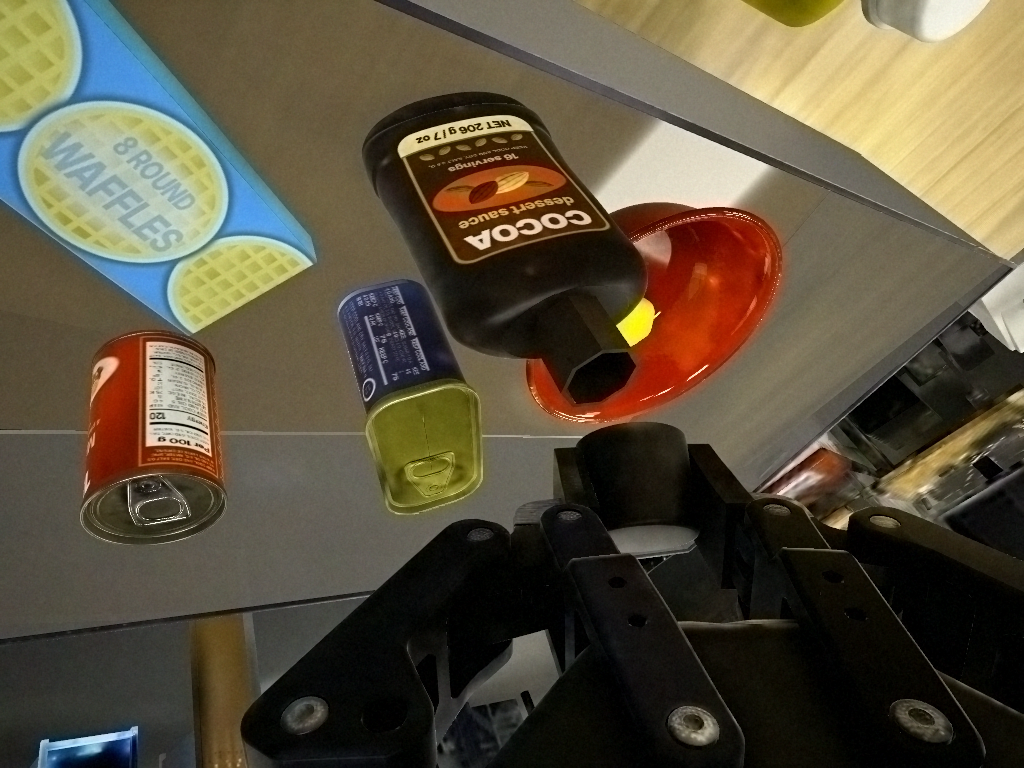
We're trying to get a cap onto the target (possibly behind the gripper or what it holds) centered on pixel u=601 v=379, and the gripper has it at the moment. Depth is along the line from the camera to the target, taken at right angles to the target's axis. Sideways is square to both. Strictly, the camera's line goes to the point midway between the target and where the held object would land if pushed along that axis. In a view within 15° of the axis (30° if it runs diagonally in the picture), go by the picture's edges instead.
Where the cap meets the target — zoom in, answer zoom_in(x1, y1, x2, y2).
zoom_in(480, 290, 760, 570)
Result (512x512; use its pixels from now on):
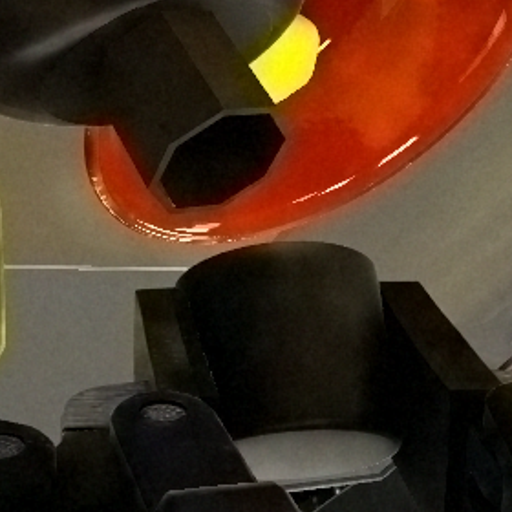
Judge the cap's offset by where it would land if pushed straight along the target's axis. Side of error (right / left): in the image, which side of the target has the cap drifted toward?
Left
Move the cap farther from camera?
No
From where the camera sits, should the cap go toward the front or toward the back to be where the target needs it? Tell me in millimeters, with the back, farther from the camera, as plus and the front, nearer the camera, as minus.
-4.9 mm
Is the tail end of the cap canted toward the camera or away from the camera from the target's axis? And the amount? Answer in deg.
Away, 2°
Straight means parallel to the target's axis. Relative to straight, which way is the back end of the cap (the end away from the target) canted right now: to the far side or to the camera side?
Far side
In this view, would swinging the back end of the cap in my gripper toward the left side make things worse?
Yes
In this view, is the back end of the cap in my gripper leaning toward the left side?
Yes
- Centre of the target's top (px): (221, 163)
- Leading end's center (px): (273, 281)
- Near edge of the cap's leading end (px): (247, 243)
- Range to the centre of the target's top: 17.7 cm
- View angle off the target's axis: 57°
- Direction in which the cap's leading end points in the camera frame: [-0.02, -0.88, 0.48]
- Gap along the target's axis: 19.8 mm
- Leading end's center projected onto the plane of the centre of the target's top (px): (215, 186)
